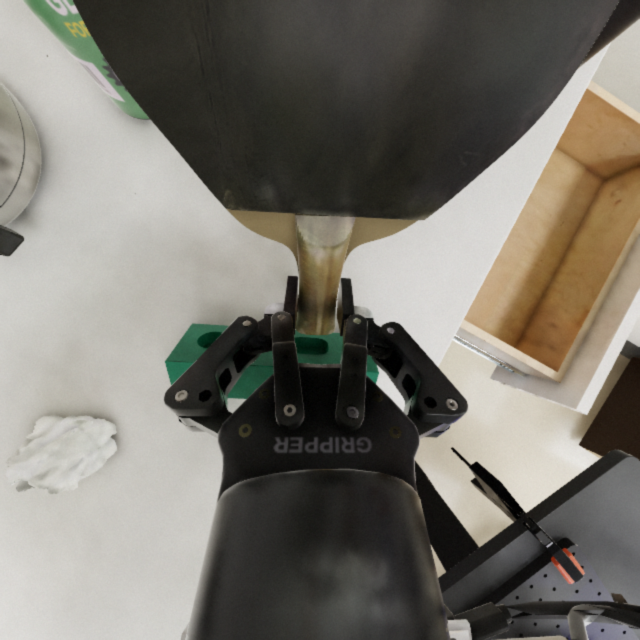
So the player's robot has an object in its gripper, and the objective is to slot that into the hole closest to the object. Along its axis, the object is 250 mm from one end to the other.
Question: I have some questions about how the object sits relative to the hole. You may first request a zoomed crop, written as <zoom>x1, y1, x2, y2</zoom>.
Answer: <zoom>200, 160, 410, 370</zoom>
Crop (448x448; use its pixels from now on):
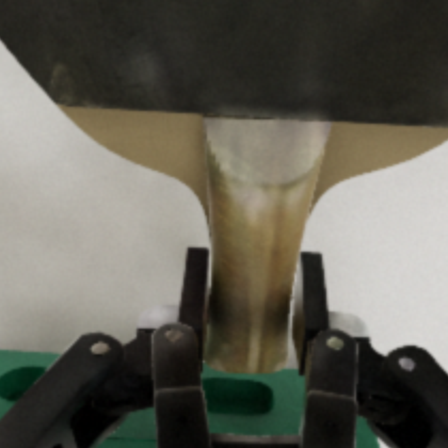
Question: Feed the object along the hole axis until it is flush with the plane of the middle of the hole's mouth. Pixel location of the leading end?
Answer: (239, 395)
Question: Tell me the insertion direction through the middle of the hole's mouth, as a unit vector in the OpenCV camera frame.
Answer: [-0.10, 0.85, 0.52]
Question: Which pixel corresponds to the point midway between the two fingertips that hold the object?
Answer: (253, 272)
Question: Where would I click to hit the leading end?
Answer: (244, 351)
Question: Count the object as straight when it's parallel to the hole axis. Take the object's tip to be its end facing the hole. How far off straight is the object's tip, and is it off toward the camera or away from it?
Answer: 23°, away from the camera
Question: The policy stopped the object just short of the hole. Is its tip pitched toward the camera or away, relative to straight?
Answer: Its tip is pitched away from the camera.
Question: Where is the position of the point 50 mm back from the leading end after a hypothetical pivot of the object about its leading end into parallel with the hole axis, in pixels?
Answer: (257, 223)
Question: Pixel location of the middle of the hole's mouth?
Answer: (231, 395)
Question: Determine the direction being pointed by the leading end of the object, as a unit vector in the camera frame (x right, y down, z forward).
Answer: [-0.08, 0.58, 0.81]
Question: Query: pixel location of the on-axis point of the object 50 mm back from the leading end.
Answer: (254, 258)
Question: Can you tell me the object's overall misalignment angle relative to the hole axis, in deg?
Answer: 23 degrees
